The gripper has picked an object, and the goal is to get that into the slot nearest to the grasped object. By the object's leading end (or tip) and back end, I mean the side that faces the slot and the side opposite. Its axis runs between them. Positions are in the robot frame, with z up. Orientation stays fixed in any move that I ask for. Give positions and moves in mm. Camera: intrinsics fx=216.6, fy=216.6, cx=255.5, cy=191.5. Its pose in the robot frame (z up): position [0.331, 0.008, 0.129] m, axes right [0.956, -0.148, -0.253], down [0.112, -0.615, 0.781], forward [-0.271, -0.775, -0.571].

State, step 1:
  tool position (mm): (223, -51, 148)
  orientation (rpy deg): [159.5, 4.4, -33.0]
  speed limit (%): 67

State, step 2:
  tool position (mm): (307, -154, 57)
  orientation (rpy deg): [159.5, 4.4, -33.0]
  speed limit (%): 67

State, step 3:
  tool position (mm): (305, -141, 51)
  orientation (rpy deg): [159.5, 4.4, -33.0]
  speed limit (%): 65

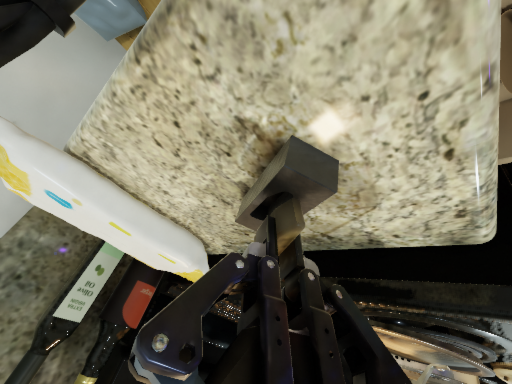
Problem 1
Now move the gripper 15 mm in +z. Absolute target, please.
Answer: (305, -141, 66)

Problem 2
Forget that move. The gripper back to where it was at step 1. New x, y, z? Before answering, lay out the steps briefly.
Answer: Now at (305, -141, 51)
Move by (-82, 90, 97)
x: 305 - 82 = 223
y: -141 + 90 = -51
z: 51 + 97 = 148
Final answer: (223, -51, 148)
